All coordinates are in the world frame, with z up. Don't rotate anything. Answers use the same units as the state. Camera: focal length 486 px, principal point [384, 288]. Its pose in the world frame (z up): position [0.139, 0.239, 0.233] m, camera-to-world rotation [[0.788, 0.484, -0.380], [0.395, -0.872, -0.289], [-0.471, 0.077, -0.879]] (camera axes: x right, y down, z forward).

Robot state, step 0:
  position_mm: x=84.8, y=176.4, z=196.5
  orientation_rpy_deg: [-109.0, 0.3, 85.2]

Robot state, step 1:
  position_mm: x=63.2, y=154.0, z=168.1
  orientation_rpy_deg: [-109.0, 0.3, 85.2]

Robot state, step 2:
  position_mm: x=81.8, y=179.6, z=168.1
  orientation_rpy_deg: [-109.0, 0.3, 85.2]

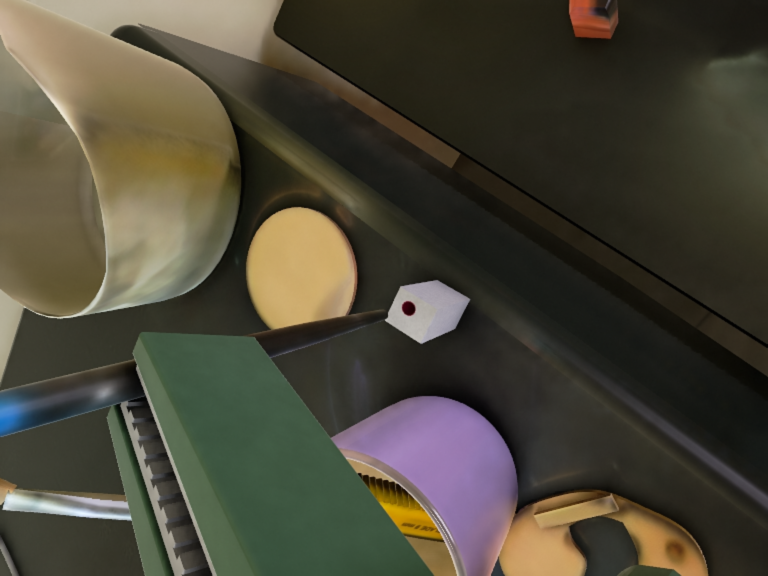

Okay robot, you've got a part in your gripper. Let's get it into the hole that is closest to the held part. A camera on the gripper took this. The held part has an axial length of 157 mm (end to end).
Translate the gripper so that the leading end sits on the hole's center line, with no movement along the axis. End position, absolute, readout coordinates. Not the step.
x=77.4, y=175.0, z=168.1
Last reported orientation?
[-109.0, 0.3, 85.2]
